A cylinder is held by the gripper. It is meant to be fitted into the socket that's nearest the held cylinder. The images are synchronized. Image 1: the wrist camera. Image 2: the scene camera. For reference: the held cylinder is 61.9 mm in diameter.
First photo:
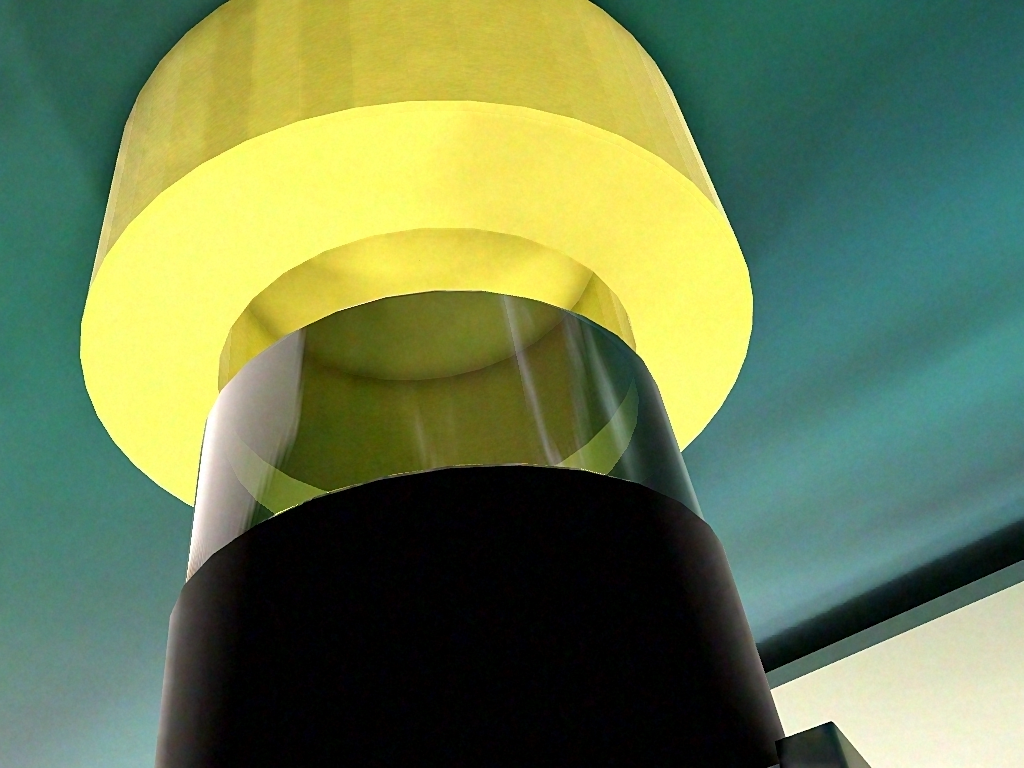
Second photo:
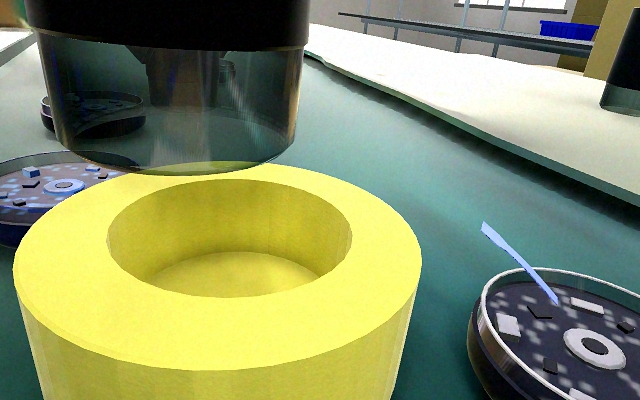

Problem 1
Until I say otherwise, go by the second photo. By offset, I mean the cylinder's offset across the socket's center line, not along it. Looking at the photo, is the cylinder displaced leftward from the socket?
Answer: Yes

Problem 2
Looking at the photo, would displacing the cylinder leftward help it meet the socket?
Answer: No

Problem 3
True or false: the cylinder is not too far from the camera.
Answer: False

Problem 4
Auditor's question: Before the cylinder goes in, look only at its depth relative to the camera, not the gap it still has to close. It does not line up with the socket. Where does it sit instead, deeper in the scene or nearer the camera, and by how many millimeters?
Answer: Deeper in the scene, 8.2 mm
